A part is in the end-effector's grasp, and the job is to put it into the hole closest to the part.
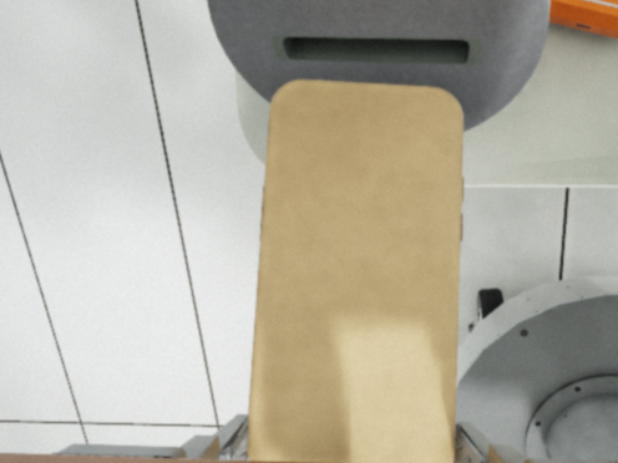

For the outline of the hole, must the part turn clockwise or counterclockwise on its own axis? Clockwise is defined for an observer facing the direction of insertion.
counterclockwise
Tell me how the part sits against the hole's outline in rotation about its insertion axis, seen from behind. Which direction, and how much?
Clockwise, 8 degrees
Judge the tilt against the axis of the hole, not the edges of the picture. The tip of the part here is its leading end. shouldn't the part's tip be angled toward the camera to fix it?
no
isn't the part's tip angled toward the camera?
yes
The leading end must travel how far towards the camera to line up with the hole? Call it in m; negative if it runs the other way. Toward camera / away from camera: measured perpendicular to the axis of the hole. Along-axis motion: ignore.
-0.0043
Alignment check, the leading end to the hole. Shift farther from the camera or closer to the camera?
farther
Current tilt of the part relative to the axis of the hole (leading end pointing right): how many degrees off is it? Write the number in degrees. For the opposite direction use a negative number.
-5
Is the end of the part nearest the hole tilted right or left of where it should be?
left
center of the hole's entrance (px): [374, 50]
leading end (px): [368, 88]
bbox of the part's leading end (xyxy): [290, 75, 445, 100]
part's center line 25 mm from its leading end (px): [365, 148]
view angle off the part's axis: 55°
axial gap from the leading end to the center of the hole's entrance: 0.0207 m
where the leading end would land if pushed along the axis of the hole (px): [374, 41]
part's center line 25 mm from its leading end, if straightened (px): [360, 146]
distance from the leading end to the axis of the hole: 0.0043 m
